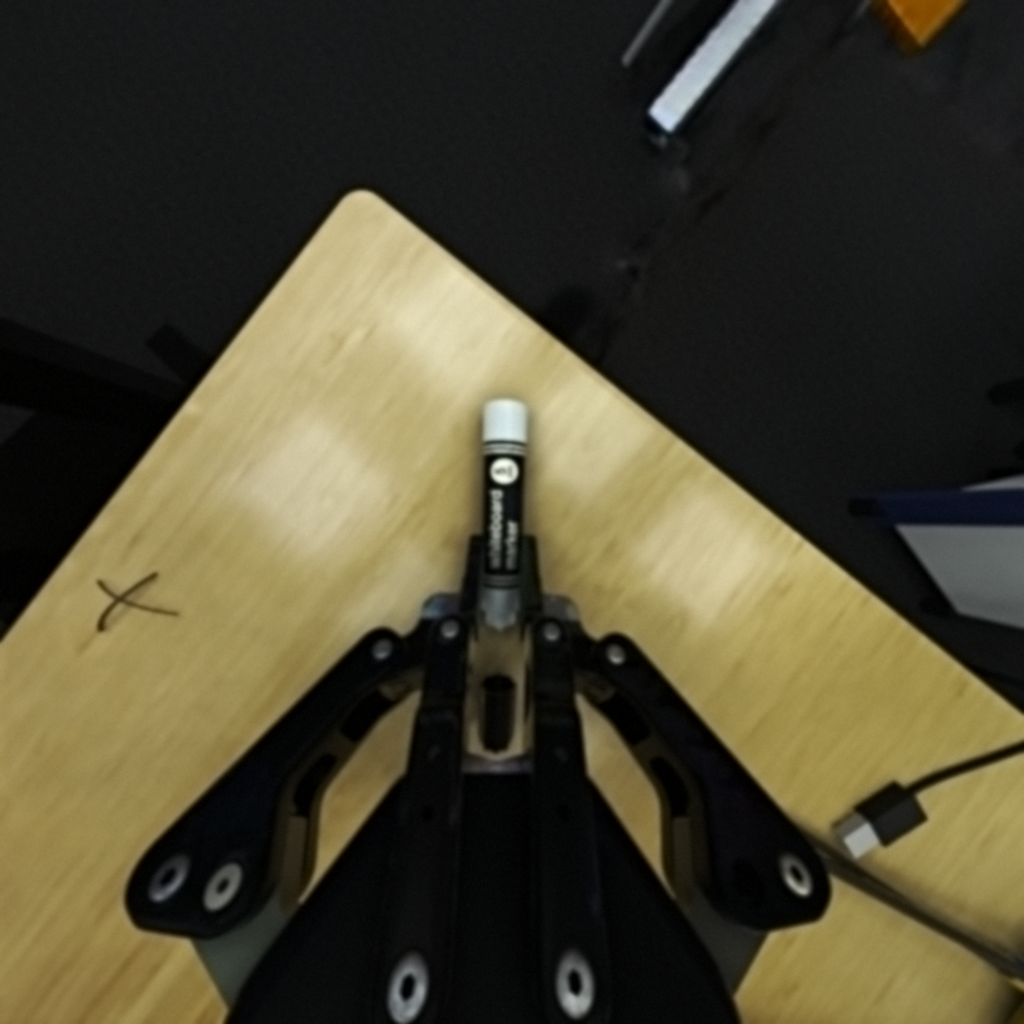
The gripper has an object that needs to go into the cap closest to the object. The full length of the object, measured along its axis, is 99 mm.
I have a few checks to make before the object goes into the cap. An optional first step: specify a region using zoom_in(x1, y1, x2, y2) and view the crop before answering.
zoom_in(370, 510, 620, 760)
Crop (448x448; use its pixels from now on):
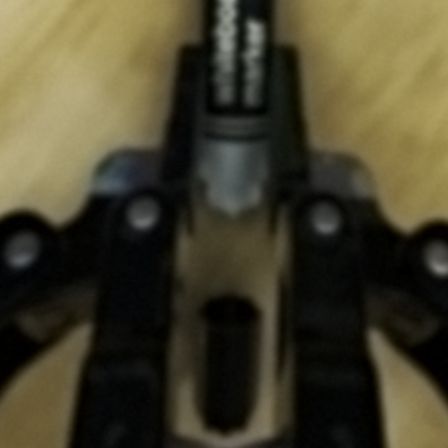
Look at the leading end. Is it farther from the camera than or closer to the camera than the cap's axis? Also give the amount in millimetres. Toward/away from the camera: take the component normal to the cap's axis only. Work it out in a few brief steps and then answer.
Leading end at (232, 215), cap at (229, 311)
Gap along the axis ≈ 23.2 mm
Pushed straight in, it lands at (229, 307)
Its miss has a component of 3.6 px farther from the camera
Scale that way ≈ 2.39 px/mm
Offset = 3.6 / 2.39 = 1.5 mm
So: Farther, 1.5 mm
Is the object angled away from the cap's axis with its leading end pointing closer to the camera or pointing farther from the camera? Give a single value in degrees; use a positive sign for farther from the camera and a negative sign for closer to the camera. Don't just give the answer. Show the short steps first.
If it were straight, the object would be seen about 67° from end-on
It's seen about 66° from end-on
Its rear end leans 67 - 66 = 1° closer to the camera, so its leading end points farther from the camera
So: 1
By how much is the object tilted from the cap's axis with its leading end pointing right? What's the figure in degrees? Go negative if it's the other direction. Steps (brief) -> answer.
Leading end at (232, 215)
50 mm back along its center line: (238, 15)
If it were straight, that would be at (240, 15)
The difference has a component of 2.7 px left
At about 4.05 px/mm, that's 2.7 / 4.05 = 0.7 mm
Its rear end leans asin(0.7 / 50) = 1° that way, so its leading end points right
So: 1
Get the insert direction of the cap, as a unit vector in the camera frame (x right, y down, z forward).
[-0.04, 1.00, 0.02]
